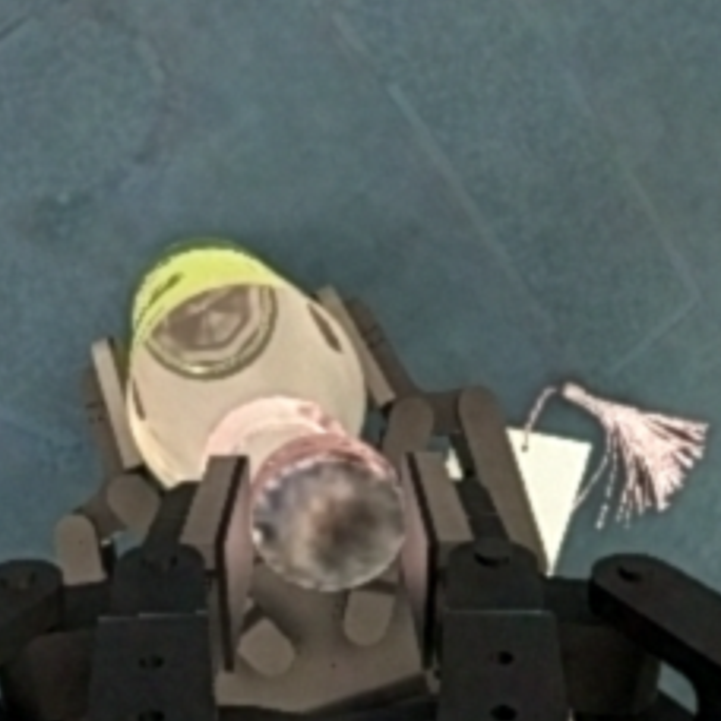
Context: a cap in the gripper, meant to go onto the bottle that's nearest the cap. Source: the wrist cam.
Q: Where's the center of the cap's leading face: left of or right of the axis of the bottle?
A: right

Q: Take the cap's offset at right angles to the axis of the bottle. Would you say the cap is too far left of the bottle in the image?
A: No

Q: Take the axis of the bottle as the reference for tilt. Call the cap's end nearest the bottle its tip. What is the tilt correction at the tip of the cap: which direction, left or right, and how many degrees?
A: Left, 9.9°

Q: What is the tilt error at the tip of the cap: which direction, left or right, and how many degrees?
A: Right, 9.9°

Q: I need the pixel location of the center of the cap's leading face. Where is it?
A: (325, 504)

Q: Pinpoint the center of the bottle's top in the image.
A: (284, 483)

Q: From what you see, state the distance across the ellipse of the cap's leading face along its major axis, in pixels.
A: 154

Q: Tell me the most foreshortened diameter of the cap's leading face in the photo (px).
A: 138

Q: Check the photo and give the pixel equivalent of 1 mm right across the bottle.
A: 5.1

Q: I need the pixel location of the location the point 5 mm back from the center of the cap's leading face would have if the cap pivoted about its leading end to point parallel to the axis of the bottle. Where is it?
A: (329, 514)

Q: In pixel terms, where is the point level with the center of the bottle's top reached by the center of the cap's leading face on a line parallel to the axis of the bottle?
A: (316, 482)
